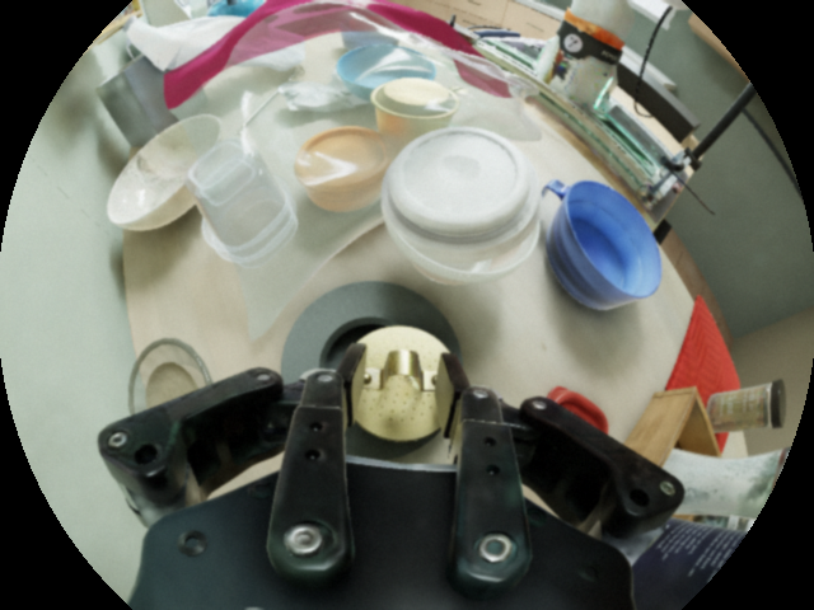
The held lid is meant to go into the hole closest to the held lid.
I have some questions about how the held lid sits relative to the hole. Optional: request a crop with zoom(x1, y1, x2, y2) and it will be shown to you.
zoom(250, 270, 520, 540)
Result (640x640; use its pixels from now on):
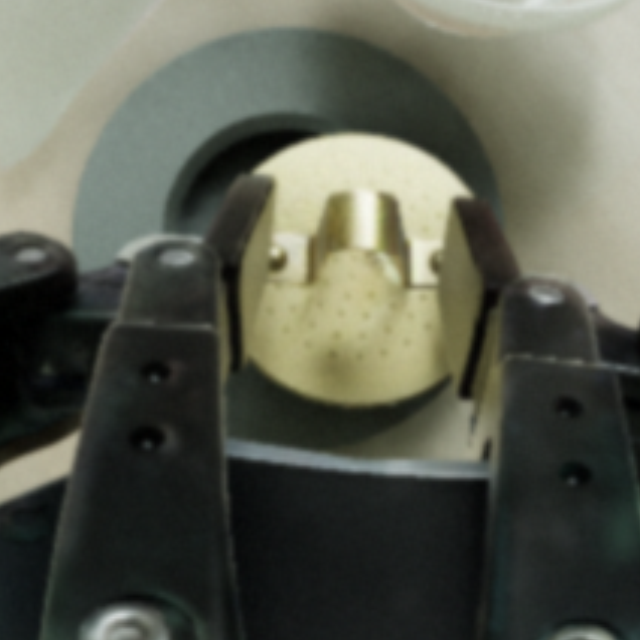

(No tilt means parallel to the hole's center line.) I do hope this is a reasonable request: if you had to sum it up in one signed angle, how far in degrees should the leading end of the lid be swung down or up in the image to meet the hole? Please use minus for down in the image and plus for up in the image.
+13°

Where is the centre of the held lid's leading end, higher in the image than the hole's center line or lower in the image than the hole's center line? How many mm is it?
9.3 mm lower

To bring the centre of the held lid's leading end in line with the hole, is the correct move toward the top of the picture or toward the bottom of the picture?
up

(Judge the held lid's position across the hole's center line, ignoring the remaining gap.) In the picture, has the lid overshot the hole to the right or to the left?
It has overshot to the right.
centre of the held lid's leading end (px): (356, 266)
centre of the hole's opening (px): (284, 232)
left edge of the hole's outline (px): (161, 227)
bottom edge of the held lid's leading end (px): (358, 409)
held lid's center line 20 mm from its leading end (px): (364, 234)
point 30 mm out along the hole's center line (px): (276, 214)
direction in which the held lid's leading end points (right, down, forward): [-0.09, 0.53, 0.85]
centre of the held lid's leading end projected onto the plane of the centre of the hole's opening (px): (351, 272)
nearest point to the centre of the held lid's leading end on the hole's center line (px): (279, 219)
